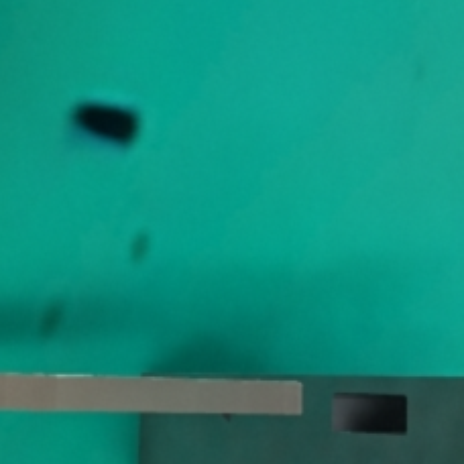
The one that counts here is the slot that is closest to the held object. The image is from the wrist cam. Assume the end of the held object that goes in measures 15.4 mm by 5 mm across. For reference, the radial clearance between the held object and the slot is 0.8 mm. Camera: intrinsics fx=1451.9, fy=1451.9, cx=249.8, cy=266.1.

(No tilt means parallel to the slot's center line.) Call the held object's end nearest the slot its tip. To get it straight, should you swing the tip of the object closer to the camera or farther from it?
farther

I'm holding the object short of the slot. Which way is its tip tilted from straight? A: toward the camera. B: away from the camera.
A

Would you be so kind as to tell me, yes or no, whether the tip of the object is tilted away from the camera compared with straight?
No

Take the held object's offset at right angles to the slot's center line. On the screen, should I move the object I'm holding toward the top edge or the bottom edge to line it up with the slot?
bottom

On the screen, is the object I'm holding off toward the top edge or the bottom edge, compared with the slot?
top

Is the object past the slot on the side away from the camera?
No

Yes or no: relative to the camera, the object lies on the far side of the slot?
No

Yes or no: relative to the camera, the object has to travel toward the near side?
No
